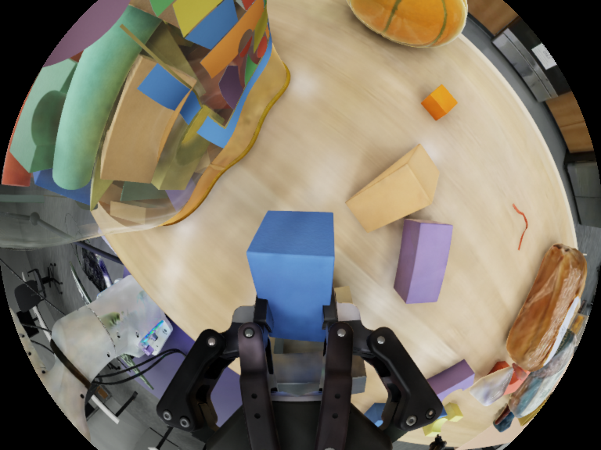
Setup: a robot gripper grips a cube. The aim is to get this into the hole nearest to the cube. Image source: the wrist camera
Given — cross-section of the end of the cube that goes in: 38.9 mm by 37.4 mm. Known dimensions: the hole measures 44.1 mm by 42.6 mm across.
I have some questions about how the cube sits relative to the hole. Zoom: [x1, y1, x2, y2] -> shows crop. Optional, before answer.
[220, 200, 420, 400]
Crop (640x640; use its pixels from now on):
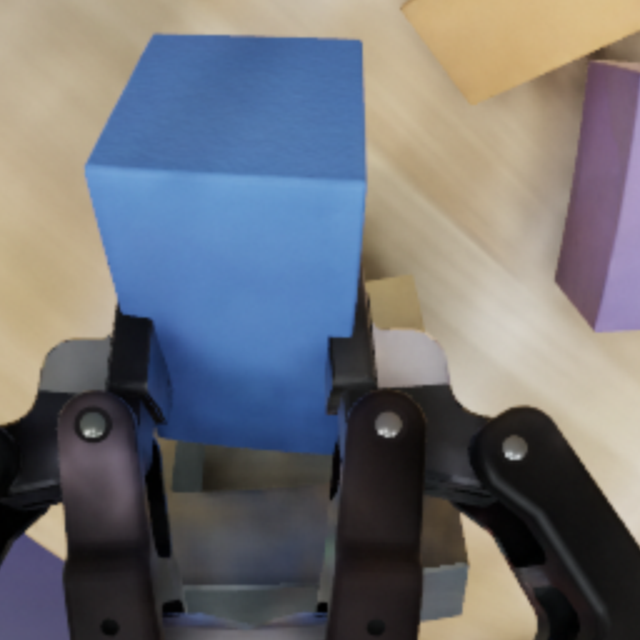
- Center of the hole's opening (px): (263, 411)
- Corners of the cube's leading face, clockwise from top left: (190, 303), (342, 313), (335, 456), (157, 440)
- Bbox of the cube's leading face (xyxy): [157, 303, 342, 456]
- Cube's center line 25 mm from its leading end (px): (251, 307)
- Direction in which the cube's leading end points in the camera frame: [0.04, 0.85, 0.52]
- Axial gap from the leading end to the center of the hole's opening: 17 mm
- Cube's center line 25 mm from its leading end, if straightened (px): (230, 302)
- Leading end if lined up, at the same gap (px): (247, 370)
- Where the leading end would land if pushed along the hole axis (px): (271, 416)

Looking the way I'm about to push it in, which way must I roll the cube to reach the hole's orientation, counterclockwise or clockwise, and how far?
Counterclockwise, 6°.

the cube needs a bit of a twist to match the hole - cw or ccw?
ccw

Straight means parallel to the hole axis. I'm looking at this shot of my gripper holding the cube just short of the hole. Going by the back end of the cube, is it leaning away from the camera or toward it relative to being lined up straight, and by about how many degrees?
Toward the camera, 6°

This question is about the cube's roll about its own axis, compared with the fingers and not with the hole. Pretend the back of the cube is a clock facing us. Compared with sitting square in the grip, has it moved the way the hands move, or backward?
It has moved the way the hands move, 7°.

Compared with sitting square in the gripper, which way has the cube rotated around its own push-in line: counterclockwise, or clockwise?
It has rotated clockwise, by 7 degrees.

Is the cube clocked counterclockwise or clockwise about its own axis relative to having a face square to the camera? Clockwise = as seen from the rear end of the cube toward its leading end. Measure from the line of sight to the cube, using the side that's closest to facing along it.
Clockwise

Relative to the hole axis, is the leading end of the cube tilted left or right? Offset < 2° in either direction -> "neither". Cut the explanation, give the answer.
Left

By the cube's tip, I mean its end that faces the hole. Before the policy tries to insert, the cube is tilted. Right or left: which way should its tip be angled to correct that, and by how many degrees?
Right, 8 degrees

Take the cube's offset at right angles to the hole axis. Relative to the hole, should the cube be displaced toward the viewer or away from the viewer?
Away from the viewer

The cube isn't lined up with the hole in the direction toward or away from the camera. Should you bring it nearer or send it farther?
Farther
